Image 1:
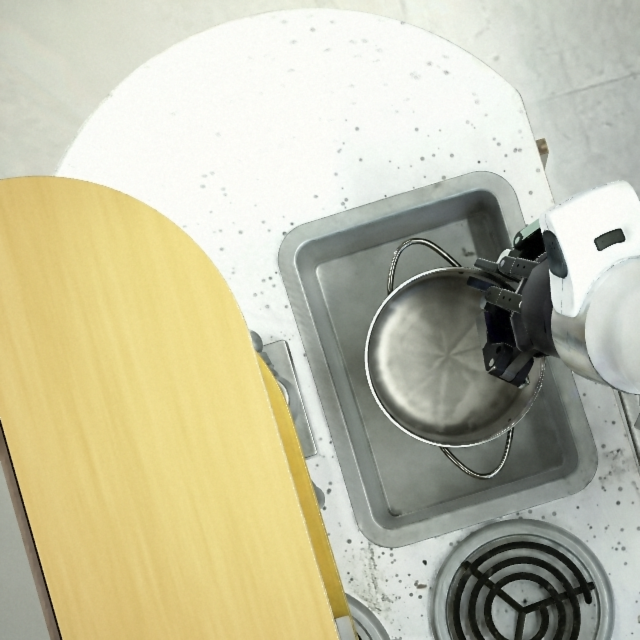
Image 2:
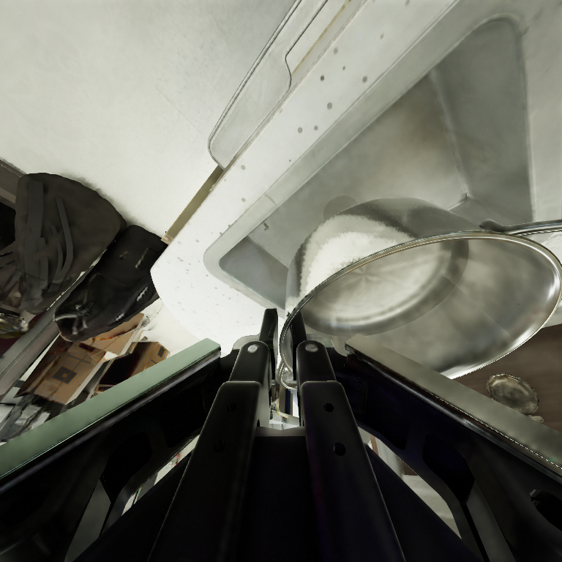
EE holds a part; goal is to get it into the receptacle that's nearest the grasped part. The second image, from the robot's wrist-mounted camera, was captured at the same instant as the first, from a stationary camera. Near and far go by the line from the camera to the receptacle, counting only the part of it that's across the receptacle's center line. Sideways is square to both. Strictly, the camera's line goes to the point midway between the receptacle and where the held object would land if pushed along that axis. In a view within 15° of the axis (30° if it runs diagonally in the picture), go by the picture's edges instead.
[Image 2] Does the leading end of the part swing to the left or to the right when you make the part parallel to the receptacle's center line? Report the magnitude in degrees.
right, 6 degrees
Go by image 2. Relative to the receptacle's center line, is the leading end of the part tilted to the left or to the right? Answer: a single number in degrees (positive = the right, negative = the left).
-6
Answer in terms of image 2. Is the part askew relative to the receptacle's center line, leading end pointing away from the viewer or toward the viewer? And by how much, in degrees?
away, 5 degrees
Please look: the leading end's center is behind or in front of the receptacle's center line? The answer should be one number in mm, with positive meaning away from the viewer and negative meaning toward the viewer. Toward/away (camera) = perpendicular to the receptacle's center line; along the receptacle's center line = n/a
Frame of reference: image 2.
-8.8
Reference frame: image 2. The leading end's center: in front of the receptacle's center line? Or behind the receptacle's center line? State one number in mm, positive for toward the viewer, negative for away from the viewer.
8.8
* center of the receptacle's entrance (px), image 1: (436, 357)
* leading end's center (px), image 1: (447, 355)
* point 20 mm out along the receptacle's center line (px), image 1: (436, 355)
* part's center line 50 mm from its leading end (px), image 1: (453, 357)
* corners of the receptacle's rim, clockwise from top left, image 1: (290, 246), (492, 183), (583, 470), (379, 533)
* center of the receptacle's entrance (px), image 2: (355, 253)
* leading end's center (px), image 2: (363, 273)
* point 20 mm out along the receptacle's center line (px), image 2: (360, 269)
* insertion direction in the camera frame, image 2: [0.05, -0.74, 0.67]
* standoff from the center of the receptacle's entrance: 33.2 mm
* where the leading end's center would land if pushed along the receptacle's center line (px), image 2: (355, 246)
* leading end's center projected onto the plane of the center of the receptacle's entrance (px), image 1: (448, 359)
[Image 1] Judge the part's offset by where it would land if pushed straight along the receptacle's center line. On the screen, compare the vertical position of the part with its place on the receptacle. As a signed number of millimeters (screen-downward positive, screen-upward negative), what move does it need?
-1.4 mm
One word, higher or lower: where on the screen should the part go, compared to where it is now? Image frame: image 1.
higher
